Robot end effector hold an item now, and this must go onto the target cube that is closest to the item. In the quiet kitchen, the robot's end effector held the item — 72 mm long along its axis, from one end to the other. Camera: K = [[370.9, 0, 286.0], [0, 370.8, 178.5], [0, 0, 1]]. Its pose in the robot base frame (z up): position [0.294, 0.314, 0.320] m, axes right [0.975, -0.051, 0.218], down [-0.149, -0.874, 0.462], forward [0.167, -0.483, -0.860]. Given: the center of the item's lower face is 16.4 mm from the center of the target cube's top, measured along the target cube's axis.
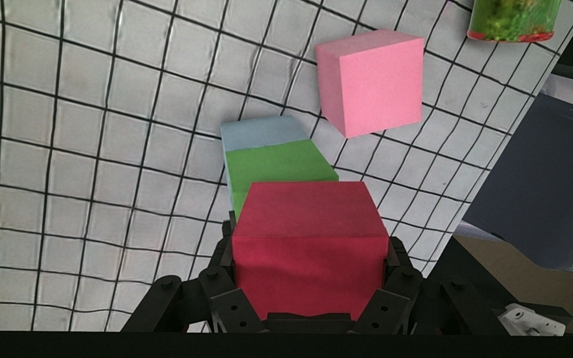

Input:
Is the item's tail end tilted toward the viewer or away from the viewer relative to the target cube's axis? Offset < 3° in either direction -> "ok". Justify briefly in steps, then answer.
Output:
Leading end at (308, 231)
50 mm back along its center line: (308, 275)
If it were straight, that would be at (332, 285)
The difference has a component of 15.3 px toward the viewer
At about 1.33 px/mm, that's 15.3 / 1.33 = 11.5 mm
Its tail end leans asin(11.5 / 50) = 13° that way, so its leading end points away from the viewer
Answer: toward
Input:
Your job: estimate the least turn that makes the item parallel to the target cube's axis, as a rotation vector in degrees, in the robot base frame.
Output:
[9, 15, 0]
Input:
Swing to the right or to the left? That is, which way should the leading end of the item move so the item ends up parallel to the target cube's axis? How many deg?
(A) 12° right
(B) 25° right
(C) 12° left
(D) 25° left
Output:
C
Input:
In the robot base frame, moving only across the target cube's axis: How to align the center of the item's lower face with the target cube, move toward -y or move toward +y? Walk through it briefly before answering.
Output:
Move to the right ≈ -10.1 mm, along [0.96, 0.29, 0.00]
Move away from the viewer ≈ 3.4 mm, along [0.29, -0.96, 0.00]
y: -10.1 × 0.29 + 3.4 × -0.96 = -6.2 mm
Answer: -y
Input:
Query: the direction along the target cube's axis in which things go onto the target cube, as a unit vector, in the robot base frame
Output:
[0.00, 0.00, -1.00]
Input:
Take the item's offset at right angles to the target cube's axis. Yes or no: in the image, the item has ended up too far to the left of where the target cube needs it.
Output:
No
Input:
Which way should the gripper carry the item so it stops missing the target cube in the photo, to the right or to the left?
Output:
It should carry it to the left.
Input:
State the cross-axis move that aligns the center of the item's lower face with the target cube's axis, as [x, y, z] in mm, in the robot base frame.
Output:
[-8.7, -6.1, 0.0]
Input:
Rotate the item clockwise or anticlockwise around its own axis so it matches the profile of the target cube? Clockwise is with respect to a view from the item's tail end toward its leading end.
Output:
anticlockwise
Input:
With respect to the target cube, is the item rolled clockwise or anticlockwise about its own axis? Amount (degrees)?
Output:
clockwise, 2°
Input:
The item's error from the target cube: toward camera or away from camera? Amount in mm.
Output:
Toward camera, 3.4 mm.
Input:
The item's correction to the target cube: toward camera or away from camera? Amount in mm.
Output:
Away from camera, 3.4 mm.
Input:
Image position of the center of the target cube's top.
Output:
(290, 226)
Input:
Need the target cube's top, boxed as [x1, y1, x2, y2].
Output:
[232, 175, 340, 274]
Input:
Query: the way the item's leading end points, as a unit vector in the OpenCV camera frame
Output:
[0.05, -0.34, 0.94]
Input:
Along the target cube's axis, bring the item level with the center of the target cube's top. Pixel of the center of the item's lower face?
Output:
(301, 217)
